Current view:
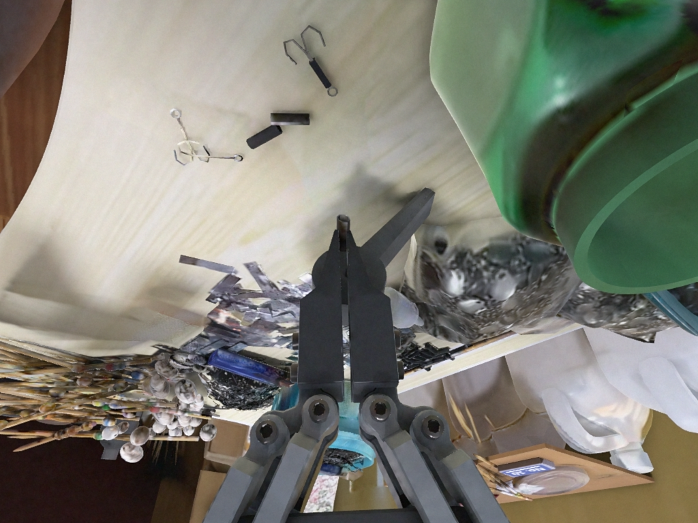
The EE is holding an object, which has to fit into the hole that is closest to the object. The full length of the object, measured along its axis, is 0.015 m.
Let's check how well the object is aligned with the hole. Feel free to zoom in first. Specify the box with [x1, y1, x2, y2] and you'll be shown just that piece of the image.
[300, 180, 400, 280]
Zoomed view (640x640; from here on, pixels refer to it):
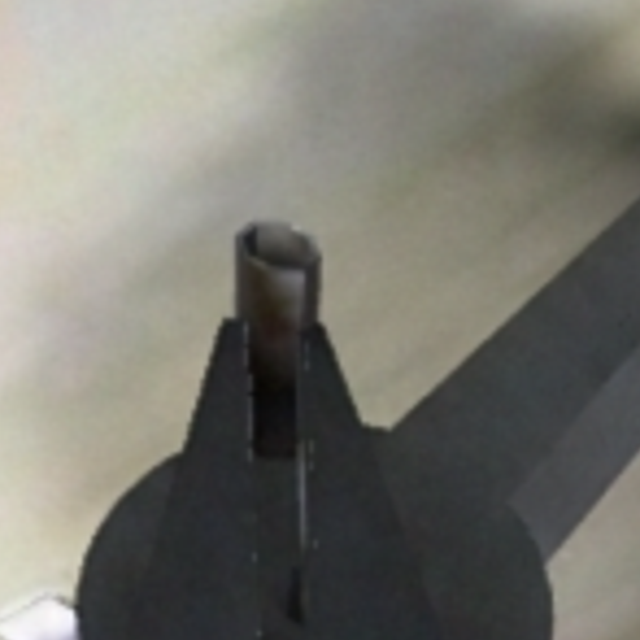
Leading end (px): x=273, y=433
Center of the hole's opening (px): x=315, y=597
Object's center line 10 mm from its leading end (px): x=276, y=310
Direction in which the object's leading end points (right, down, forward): [-0.03, 0.69, 0.72]
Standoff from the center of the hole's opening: 18.7 mm
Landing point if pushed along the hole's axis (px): x=269, y=613
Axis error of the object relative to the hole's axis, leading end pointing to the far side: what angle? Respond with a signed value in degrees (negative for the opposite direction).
-6
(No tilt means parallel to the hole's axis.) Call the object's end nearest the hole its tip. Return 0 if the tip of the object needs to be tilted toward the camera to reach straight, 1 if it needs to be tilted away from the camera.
1
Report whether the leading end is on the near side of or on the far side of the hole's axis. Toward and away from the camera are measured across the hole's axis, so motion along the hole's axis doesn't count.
Near side
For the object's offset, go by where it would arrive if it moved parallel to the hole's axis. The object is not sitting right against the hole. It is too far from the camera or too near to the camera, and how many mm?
Too near to the camera, by 1.5 mm.
